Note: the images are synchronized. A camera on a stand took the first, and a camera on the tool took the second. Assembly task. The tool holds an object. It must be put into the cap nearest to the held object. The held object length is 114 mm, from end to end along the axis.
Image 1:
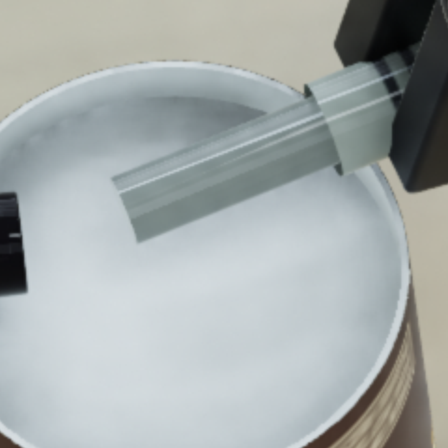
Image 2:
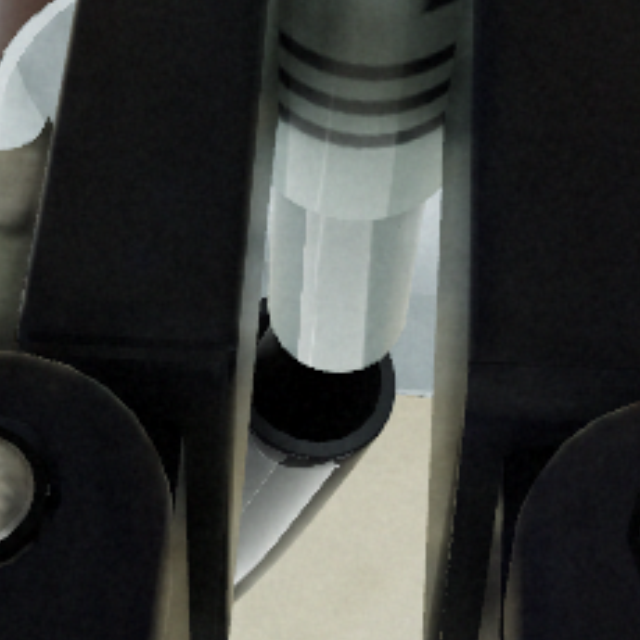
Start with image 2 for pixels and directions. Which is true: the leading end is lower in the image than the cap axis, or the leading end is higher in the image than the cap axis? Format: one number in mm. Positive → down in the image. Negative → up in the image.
1.4
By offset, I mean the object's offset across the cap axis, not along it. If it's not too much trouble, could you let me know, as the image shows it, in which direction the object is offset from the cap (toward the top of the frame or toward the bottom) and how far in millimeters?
Toward the bottom of the frame, 1.4 mm
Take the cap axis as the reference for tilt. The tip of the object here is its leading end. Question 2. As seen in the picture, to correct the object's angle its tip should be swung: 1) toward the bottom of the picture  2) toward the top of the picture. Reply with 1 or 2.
1
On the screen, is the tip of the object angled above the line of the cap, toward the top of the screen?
Yes
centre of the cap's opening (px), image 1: [22, 242]
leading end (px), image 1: [123, 211]
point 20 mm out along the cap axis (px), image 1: [183, 223]
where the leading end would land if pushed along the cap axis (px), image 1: [20, 223]
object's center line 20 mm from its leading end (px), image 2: [351, 169]
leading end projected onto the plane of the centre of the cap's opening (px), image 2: [283, 386]
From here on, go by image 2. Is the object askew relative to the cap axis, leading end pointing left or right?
right
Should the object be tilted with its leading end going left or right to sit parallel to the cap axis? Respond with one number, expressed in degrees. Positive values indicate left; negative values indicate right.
15
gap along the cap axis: 12.8 mm
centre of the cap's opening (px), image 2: [310, 371]
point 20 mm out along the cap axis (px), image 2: [402, 239]
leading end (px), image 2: [337, 305]
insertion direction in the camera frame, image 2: [-0.30, 0.59, 0.75]
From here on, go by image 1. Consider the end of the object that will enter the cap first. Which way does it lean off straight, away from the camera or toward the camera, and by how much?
Toward the camera, 2°
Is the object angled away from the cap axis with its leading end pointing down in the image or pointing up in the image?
down
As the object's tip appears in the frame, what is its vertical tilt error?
Tip tilted down
